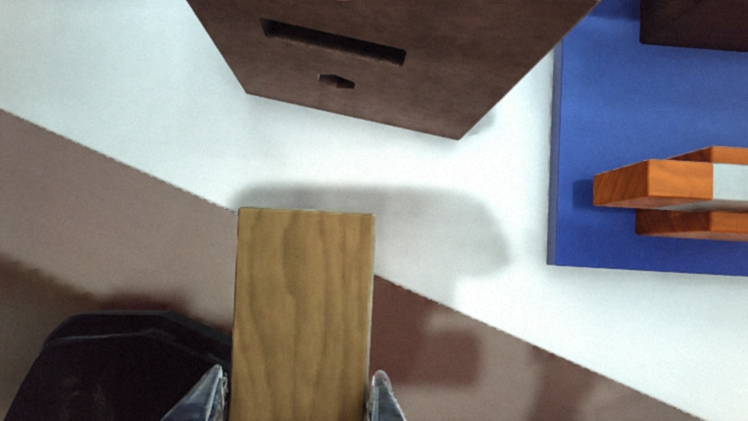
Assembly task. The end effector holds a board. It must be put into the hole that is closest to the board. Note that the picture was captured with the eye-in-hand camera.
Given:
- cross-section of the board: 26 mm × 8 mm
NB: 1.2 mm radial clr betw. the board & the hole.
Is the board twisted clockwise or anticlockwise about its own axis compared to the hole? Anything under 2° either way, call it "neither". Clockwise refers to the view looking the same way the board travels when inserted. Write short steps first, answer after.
Across its leading end, its midline runs from (243,206) to (375,213)
Matched to the hole, that would run from (241,206) to (375,213)
So it's rolled about 6° anticlockwise
Final answer: anticlockwise

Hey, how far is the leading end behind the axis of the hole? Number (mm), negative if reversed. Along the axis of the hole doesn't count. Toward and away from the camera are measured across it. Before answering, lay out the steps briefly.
Leading end at (309,209), hole at (333,43)
Gap along the axis ≈ 32.5 mm
Pushed straight in, it lands at (344,50)
Its miss has a component of 3.4 px away from the viewer
Scale that way ≈ 1.75 px/mm
Offset = 3.4 / 1.75 = 1.9 mm
Final answer: 1.9

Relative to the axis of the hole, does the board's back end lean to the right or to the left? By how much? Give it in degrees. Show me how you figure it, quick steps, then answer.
Leading end at (309,209)
30 mm back along its center line: (301,362)
If it were straight, that would be at (274,363)
The difference has a component of 26.5 px to the right
At about 5.2 px/mm, that's 26.5 / 5.2 = 5.1 mm
Its back end leans asin(5.1 / 30) = 10° that way, so its leading end points to the left
Final answer: 10° right

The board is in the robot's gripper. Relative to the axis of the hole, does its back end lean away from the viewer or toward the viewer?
away

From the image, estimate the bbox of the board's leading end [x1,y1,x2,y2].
[237, 205, 377, 214]

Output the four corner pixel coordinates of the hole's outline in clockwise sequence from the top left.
(257,16), (407,50), (401,68), (266,37)

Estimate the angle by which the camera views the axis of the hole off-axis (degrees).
70

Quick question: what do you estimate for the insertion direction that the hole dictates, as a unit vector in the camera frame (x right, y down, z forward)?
[0.21, -0.97, 0.08]

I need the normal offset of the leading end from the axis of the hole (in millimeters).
3.1
